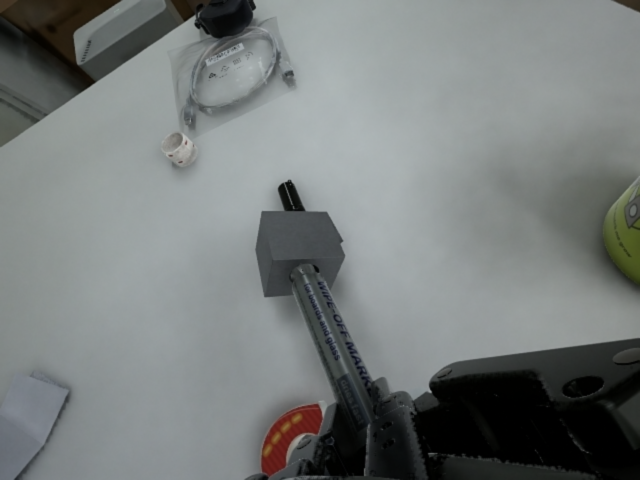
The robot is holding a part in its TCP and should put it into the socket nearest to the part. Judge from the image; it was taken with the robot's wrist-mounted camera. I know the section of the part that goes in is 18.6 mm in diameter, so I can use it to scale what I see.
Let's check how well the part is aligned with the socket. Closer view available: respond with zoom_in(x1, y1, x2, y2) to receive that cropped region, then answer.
zoom_in(220, 220, 380, 380)
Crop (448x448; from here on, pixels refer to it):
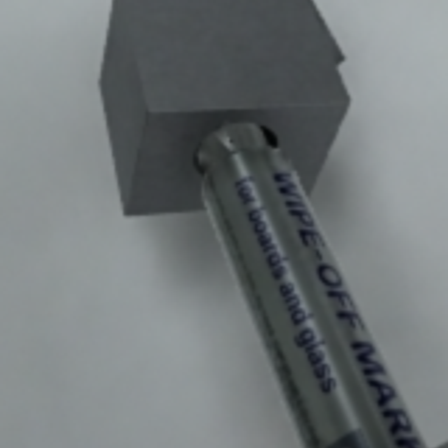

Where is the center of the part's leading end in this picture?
(222, 124)

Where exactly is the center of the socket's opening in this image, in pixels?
(235, 152)

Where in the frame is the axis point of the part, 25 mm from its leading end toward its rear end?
(263, 219)

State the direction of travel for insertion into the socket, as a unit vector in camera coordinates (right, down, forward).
[-0.26, -0.72, 0.65]

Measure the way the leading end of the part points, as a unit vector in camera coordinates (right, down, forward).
[-0.35, -0.67, 0.65]

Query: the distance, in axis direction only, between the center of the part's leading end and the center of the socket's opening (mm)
1 mm

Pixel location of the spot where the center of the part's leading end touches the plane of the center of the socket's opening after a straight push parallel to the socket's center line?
(220, 119)

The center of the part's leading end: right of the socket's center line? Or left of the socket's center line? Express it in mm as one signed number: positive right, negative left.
-1

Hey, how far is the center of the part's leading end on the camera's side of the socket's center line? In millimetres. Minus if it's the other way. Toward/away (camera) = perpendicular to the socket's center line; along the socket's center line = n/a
13

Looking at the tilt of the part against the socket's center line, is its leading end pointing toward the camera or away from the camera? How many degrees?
away, 1°

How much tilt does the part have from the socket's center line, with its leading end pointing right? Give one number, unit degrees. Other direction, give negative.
-6

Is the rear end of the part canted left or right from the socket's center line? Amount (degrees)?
right, 6°
